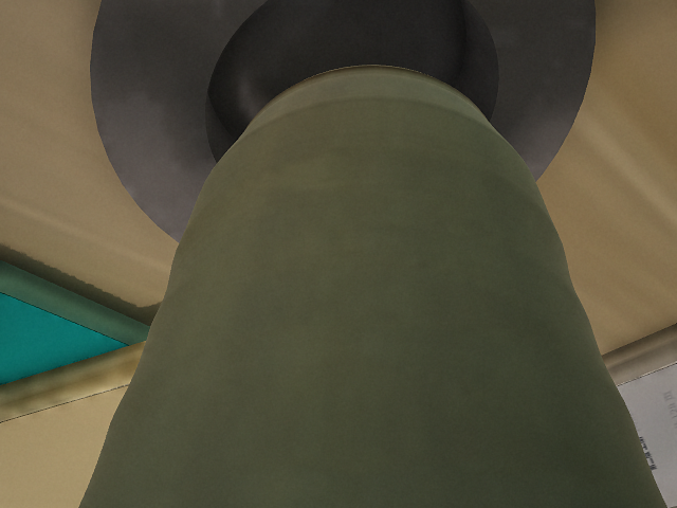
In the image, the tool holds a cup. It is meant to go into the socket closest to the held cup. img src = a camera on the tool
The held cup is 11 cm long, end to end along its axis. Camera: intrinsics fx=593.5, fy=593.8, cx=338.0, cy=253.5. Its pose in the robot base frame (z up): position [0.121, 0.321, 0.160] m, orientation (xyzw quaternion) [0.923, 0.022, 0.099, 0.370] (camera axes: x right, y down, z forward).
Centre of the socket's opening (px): [355, 116]
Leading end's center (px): [364, 177]
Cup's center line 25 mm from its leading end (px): [365, 249]
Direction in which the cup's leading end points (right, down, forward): [0.03, -0.71, 0.71]
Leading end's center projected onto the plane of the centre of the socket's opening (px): [352, 141]
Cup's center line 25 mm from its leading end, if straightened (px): [388, 247]
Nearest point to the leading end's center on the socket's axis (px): [367, 151]
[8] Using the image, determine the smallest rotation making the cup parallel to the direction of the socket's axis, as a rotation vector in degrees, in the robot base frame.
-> [-2, 11, 0]
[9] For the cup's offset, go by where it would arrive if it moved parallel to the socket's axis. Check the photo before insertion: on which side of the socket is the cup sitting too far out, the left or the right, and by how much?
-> The left, 2.6 mm
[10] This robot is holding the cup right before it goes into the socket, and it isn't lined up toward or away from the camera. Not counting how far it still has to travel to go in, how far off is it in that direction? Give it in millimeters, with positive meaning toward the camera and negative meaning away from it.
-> -6.9 mm
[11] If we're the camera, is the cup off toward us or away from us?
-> away from us
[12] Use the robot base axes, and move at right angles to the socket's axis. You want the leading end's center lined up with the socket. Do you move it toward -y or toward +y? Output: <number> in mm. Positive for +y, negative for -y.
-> 7.4
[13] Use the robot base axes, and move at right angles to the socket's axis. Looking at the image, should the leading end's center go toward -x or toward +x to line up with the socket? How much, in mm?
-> -x, 0.4 mm
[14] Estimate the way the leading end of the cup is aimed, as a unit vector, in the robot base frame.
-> [0.19, 0.03, -0.98]
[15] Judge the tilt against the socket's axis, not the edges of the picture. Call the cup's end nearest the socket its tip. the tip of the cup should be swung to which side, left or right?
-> left
